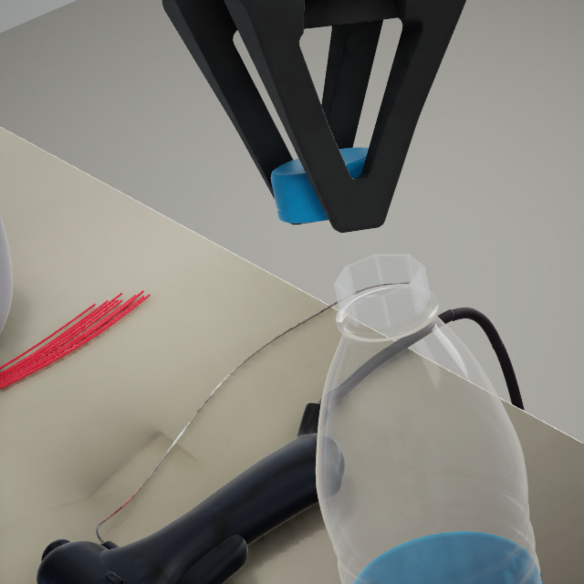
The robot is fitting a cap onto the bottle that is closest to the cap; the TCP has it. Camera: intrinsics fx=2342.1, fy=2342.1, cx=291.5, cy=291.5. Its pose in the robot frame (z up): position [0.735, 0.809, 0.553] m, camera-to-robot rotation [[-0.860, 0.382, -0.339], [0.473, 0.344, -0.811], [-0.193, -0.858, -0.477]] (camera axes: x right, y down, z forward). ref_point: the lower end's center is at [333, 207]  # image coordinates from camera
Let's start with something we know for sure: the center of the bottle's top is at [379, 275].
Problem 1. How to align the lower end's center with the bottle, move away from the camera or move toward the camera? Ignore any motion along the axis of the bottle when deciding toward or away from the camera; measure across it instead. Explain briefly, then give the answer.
Lower end at [333, 207], bottle at [379, 275]
Gap along the axis ≈ 23.4 mm
Pushed straight on, it lands at [348, 276]
Its miss has a component of 4.6 px away from the camera
Scale that way ≈ 1.61 px/mm
Offset = 4.6 / 1.61 = 2.9 mm
Answer: Toward
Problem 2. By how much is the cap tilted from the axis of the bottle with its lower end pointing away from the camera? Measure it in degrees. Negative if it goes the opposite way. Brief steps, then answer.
If it were straight, the cap would be seen about 63° from end-on
It's seen about 79° from end-on
Its top leans 79 - 63 = 16° away from the camera, so its lower end points toward the camera
Answer: -16
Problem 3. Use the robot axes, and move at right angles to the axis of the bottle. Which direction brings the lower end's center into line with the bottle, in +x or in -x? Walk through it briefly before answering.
Move right ≈ 9.0 mm, along [-0.91, 0.42, 0.00]
Move away from the camera ≈ -2.9 mm, along [-0.42, -0.91, 0.00]
x: 9.0 × -0.91 + -2.9 × -0.42 = -7.0 mm
Answer: -x
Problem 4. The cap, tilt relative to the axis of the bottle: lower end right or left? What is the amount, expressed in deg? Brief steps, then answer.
Lower end at [333, 207]
10 mm back along its center line: [326, 174]
If it were straight, that would be at [327, 177]
The difference has a component of 0.1 px left
At about 3.45 px/mm, that's 0.1 / 3.45 = 0.0 mm
Its top leans asin(0.0 / 10) = 0° that way
Answer: 0°
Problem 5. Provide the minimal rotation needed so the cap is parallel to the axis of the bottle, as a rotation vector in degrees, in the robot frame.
[-14, 6, 0]
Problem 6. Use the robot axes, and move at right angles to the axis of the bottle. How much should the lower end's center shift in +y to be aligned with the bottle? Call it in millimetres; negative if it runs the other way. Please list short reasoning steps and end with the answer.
Move right ≈ 9.0 mm, along [-0.91, 0.42, 0.00]
Move away from the camera ≈ -2.9 mm, along [-0.42, -0.91, 0.00]
y: 9.0 × 0.42 + -2.9 × -0.91 = 6.4 mm
Answer: 6.4
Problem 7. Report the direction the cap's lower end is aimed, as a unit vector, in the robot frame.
[0.11, 0.24, -0.96]
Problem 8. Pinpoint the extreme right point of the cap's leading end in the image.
[388, 196]
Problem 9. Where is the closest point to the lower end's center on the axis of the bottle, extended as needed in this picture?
[364, 205]
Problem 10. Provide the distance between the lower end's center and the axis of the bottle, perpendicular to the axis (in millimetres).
9.5 mm
